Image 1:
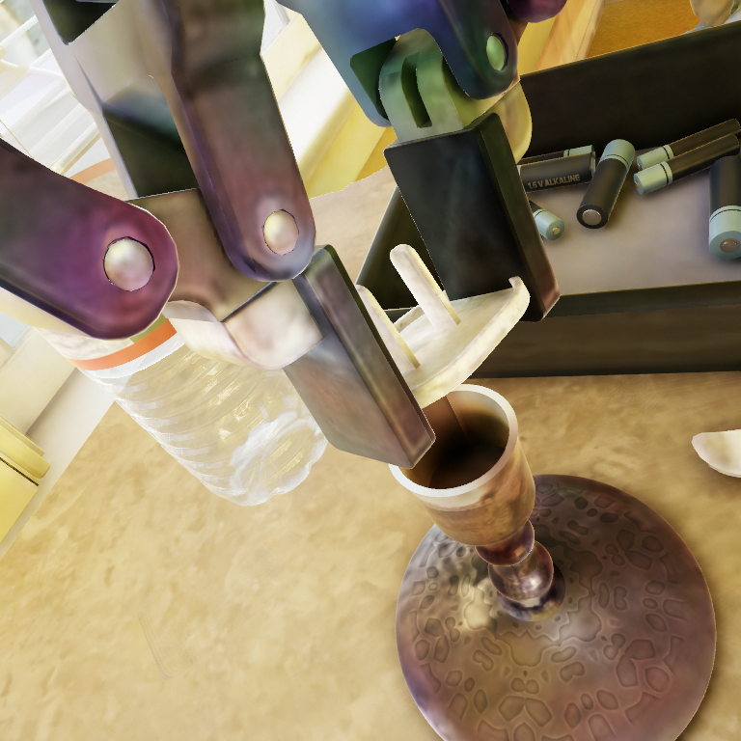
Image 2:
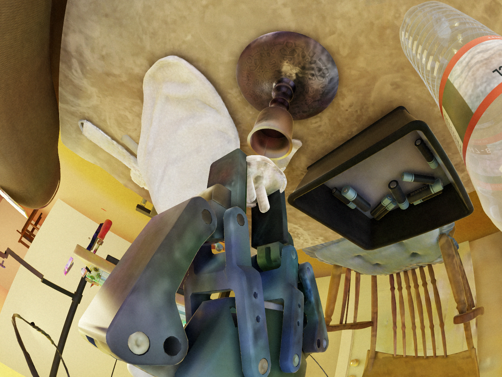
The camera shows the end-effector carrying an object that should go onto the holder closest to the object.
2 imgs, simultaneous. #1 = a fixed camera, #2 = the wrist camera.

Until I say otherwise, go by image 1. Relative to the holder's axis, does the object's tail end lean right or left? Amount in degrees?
6.7° left
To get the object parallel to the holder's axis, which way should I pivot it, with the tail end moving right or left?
Right
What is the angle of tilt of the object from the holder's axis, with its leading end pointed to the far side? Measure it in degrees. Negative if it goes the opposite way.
-22.5
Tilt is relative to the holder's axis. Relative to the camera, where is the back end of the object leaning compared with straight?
Away from the camera
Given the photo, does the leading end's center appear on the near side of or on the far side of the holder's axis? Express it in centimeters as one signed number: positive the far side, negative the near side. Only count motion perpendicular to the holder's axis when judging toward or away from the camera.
-0.44
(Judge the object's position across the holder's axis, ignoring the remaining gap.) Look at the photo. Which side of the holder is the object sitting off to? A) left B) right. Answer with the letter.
B
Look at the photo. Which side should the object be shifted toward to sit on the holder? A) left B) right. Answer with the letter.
A
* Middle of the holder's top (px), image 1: [449, 437]
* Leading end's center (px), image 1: [432, 352]
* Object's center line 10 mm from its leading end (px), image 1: [403, 308]
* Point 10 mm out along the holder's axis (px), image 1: [435, 409]
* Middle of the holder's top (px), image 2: [269, 144]
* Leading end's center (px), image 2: [252, 181]
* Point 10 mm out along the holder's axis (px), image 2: [266, 155]
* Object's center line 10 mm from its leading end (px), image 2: [255, 194]
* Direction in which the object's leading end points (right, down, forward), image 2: [-0.16, -0.72, 0.67]
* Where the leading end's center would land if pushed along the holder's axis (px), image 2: [262, 148]
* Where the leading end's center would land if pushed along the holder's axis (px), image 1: [476, 442]
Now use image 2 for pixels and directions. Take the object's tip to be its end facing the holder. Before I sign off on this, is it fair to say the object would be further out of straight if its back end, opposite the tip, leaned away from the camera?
No
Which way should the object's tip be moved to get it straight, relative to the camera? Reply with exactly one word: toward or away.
toward
